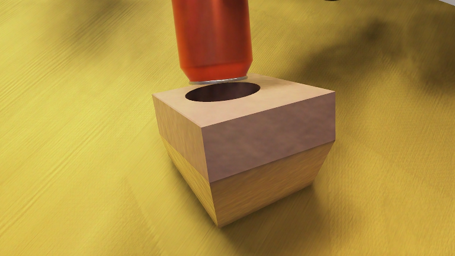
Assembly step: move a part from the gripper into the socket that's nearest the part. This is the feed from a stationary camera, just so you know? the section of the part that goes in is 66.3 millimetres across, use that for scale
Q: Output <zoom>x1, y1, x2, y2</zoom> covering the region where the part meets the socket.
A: <zoom>140, 0, 300, 160</zoom>
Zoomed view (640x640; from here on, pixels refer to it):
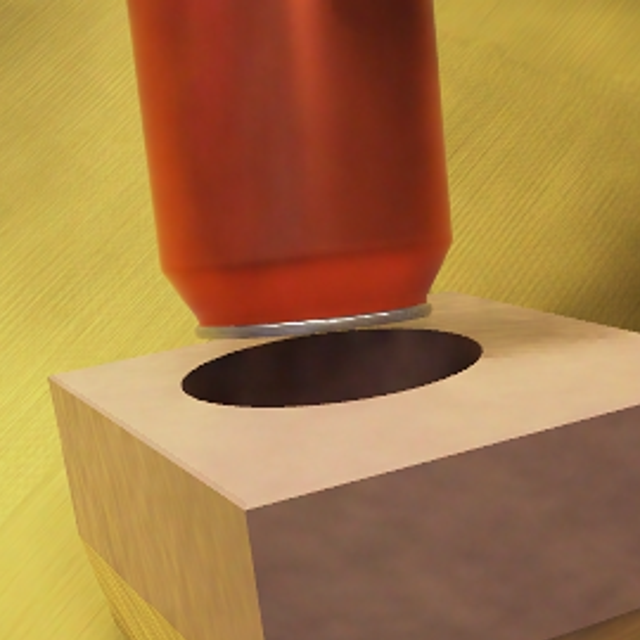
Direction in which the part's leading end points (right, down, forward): [0.10, 0.97, 0.20]
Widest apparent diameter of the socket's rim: 303 px
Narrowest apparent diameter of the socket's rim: 71 px
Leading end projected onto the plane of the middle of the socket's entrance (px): (319, 367)

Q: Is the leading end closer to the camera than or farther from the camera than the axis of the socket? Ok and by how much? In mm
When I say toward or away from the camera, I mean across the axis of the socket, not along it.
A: Hard to tell from this view: probably between 7.0 mm closer and 3.0 mm farther. A closer look or another angle would help.

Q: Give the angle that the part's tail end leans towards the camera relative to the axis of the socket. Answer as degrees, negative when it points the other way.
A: -8

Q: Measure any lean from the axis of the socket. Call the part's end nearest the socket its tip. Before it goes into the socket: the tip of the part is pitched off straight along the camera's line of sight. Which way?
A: Toward the lens
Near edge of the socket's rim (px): (336, 403)
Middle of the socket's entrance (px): (331, 364)
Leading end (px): (314, 325)
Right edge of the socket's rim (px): (481, 346)

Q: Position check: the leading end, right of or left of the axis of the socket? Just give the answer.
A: Left

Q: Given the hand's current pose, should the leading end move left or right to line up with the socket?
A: Right
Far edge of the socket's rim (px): (327, 332)
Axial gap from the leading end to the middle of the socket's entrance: 9.8 mm
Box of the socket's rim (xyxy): [182, 328, 482, 407]
